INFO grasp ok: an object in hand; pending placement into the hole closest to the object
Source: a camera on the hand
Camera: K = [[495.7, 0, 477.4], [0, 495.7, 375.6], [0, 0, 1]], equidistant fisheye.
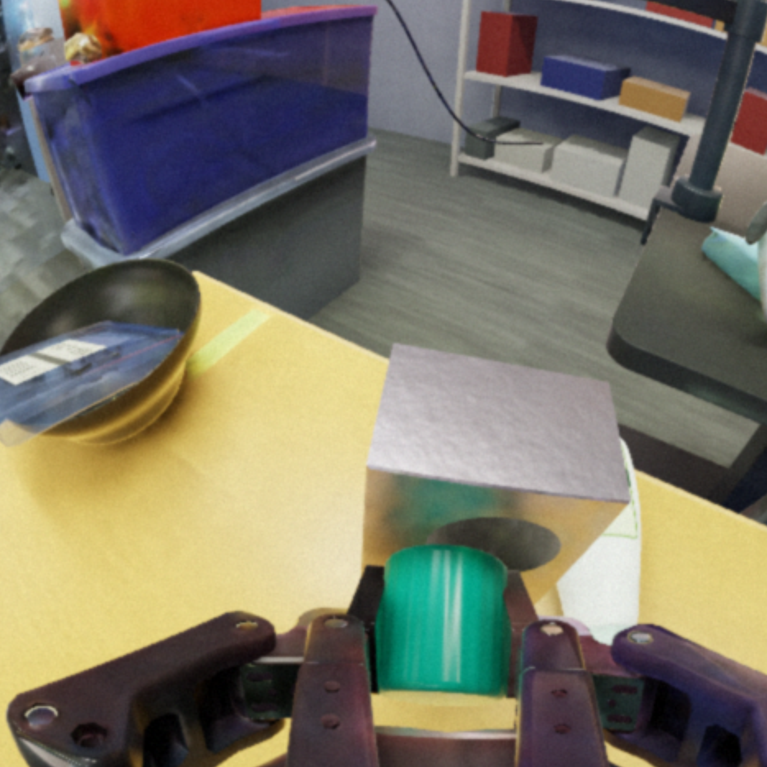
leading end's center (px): [446, 567]
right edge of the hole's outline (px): [560, 550]
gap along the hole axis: 3.3 mm

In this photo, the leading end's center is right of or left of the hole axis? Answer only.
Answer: left

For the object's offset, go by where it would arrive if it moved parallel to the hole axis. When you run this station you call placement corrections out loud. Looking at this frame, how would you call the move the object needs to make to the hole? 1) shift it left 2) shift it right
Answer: 2
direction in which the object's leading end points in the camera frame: [0.02, -0.71, 0.70]
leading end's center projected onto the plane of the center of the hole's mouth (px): [447, 556]
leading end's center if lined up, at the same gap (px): [493, 560]
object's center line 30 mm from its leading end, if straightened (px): [439, 669]
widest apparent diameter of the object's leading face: 121 px
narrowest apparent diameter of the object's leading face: 46 px
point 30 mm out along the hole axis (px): [491, 654]

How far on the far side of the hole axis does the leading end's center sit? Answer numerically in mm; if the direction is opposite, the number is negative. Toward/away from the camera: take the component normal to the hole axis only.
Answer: 6.6
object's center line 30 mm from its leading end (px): [440, 669]
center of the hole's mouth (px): [493, 549]
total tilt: 0.8 deg
